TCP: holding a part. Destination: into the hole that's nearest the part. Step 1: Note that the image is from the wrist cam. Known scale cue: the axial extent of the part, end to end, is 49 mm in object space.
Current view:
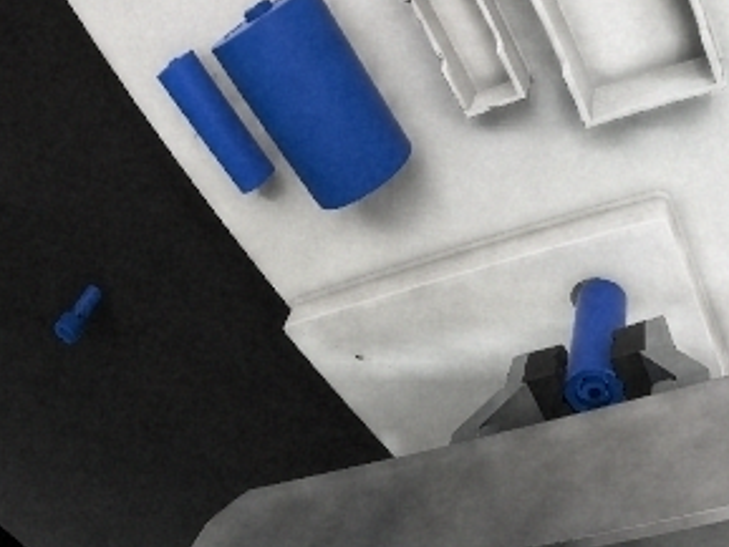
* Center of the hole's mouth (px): (596, 298)
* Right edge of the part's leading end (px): (627, 302)
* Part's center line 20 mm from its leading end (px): (599, 333)
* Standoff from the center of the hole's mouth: 5 mm
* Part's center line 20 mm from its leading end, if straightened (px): (598, 345)
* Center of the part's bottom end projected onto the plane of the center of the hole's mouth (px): (602, 290)
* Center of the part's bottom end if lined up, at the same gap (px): (595, 308)
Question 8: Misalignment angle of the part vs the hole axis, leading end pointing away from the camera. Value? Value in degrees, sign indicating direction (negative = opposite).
+12
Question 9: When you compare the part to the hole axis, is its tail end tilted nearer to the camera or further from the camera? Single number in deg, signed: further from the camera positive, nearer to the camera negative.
-12
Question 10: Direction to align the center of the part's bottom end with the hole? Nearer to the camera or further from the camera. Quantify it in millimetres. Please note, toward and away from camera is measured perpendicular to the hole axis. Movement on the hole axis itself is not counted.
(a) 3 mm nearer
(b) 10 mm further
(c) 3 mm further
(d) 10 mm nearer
c
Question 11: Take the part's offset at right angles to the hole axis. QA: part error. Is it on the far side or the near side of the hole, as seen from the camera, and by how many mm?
Near side, 3 mm
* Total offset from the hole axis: 4 mm
